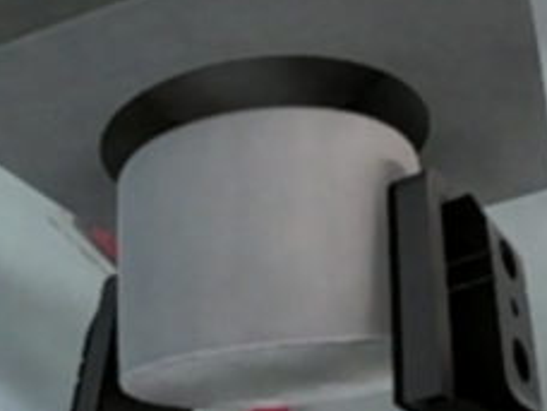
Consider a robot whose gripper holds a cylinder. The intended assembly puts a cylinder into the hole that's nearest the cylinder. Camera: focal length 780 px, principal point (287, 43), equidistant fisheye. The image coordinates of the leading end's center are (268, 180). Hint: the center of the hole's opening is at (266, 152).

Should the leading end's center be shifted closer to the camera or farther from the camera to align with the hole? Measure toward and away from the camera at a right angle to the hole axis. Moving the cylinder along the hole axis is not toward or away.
Closer
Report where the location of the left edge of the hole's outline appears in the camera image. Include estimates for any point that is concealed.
(103, 167)
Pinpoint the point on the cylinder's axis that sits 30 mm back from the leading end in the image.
(283, 342)
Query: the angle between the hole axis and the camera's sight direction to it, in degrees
62°
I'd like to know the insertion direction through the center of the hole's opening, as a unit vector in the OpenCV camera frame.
[-0.11, -0.80, 0.59]
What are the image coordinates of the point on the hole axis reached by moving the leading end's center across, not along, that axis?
(268, 168)
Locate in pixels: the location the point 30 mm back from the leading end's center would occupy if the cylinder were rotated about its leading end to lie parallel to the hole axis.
(285, 341)
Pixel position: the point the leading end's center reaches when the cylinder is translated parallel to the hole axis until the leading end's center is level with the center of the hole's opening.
(266, 164)
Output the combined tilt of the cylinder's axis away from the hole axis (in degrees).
1°
